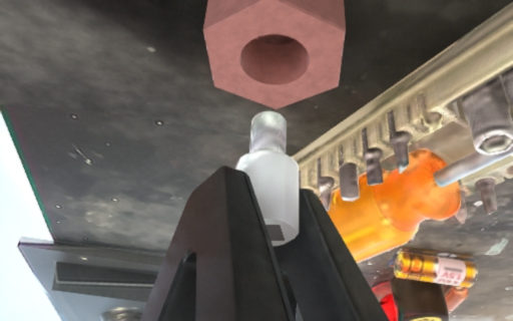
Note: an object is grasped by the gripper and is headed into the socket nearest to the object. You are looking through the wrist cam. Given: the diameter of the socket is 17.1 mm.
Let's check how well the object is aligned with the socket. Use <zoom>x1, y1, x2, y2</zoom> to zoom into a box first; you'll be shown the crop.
<zoom>110, 0, 420, 310</zoom>
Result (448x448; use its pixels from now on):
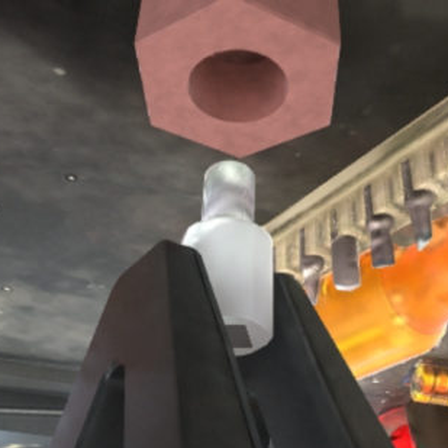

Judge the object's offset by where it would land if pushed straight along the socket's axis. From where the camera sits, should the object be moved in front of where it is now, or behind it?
behind

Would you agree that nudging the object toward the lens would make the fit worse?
Yes
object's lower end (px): (229, 175)
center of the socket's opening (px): (237, 88)
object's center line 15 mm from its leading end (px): (225, 266)
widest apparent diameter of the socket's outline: 101 px
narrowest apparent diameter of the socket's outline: 73 px
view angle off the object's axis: 51 degrees
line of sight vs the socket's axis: 45 degrees
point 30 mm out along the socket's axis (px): (230, 236)
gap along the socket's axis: 25.2 mm
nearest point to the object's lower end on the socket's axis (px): (231, 209)
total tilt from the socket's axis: 1 degree
